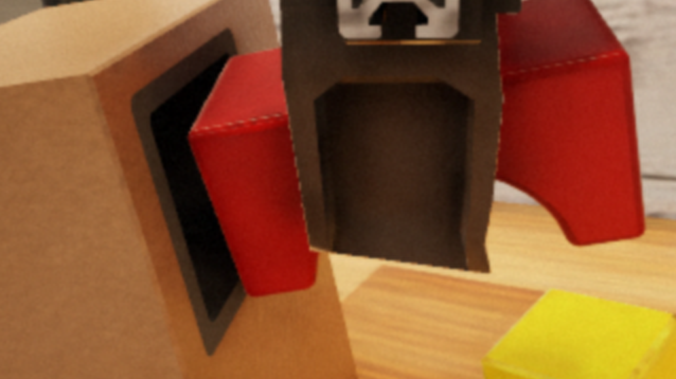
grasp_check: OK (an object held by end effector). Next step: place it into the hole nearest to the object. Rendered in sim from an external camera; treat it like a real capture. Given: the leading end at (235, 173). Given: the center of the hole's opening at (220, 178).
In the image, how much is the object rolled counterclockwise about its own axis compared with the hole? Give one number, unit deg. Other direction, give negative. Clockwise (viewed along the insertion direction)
7.2

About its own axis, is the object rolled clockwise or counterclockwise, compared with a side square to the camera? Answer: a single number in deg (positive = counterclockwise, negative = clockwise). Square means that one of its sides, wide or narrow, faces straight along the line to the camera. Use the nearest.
27.0

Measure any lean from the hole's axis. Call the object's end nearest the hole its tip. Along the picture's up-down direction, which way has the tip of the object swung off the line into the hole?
Downward

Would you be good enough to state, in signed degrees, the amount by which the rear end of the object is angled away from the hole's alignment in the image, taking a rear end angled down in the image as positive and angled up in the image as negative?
-3.8°

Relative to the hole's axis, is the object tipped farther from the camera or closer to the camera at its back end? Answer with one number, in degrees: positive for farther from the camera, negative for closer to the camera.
4.5
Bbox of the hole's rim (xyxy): [147, 50, 273, 326]
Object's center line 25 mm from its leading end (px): (385, 145)
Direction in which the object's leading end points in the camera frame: [-0.97, 0.18, 0.13]
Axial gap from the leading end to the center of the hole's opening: 3 mm
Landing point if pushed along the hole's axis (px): (220, 174)
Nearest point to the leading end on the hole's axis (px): (235, 176)
